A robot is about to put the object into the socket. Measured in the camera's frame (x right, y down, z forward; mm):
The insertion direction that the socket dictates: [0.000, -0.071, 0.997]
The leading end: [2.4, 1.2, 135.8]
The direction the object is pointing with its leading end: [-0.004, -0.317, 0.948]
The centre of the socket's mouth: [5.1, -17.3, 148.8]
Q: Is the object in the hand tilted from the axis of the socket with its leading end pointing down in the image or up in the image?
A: up

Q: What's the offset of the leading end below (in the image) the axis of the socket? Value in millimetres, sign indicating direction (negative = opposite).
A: +17.5

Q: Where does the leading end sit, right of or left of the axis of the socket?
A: left

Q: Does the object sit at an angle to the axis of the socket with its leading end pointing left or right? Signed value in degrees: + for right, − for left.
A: 0
